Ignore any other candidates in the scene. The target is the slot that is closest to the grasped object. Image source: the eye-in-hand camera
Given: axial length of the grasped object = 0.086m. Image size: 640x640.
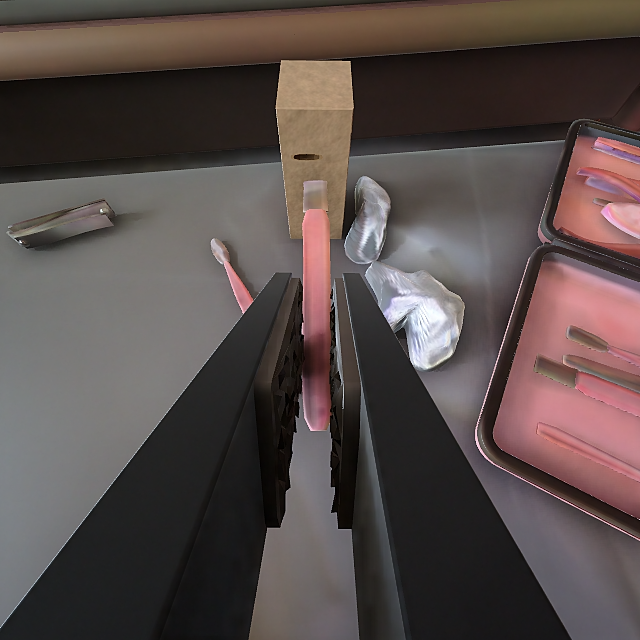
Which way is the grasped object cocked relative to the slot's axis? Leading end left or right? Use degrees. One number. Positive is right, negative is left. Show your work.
Leading end at (315, 182)
50 mm back along its center line: (316, 300)
If it were straight, that would be at (313, 300)
The difference has a component of 3.6 px right
At about 3.43 px/mm, that's 3.6 / 3.43 = 1.0 mm
Its back end leans asin(1.0 / 50) = 1° that way, so its leading end points left
=> -1
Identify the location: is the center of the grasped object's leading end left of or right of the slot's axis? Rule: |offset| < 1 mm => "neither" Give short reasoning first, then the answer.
Leading end at (315, 182), slot at (306, 157)
Gap along the axis ≈ 11.4 mm
Pushed straight in, it lands at (315, 161)
Its miss has a component of 9.1 px right
Scale that way ≈ 2.66 px/mm
Offset = 9.1 / 2.66 = 3.4 mm
=> Right
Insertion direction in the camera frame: [0.01, -0.89, 0.46]
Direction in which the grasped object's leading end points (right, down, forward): [-0.02, -0.89, 0.46]
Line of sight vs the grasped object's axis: 40°
